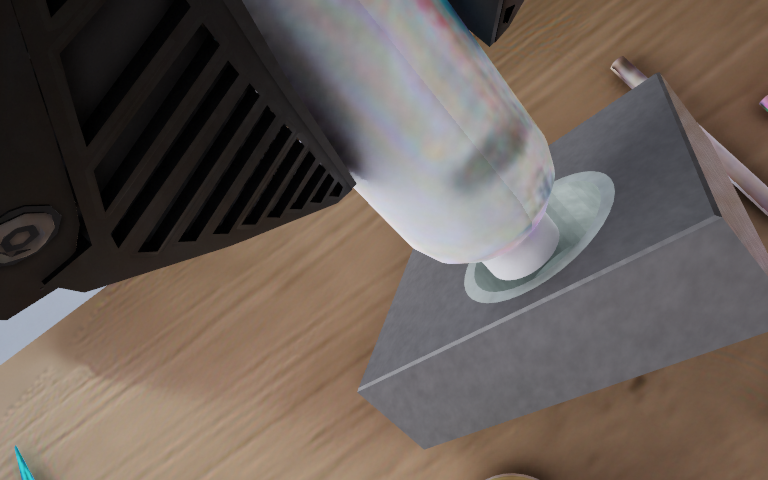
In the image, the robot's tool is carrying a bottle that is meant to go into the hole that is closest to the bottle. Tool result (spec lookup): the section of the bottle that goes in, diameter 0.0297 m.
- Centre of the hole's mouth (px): (532, 234)
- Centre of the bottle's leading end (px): (523, 249)
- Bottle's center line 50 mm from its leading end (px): (355, 50)
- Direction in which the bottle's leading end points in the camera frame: [0.64, 0.64, 0.43]
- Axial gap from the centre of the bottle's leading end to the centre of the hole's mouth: 3.5 mm
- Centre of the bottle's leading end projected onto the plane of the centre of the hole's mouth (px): (534, 260)
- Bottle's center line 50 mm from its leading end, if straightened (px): (344, 56)
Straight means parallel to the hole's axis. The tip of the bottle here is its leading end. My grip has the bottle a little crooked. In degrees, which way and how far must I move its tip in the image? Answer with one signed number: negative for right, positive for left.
-2.3°
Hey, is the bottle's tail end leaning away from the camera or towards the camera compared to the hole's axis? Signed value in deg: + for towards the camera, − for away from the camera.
10.4
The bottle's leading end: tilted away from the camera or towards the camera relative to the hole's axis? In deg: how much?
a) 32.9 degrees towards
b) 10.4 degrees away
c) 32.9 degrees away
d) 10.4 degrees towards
b
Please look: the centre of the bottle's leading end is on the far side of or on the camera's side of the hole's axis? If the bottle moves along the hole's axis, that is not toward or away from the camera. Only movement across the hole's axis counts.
Camera's side
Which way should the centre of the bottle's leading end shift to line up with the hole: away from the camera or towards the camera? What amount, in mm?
Away, 9.7 mm
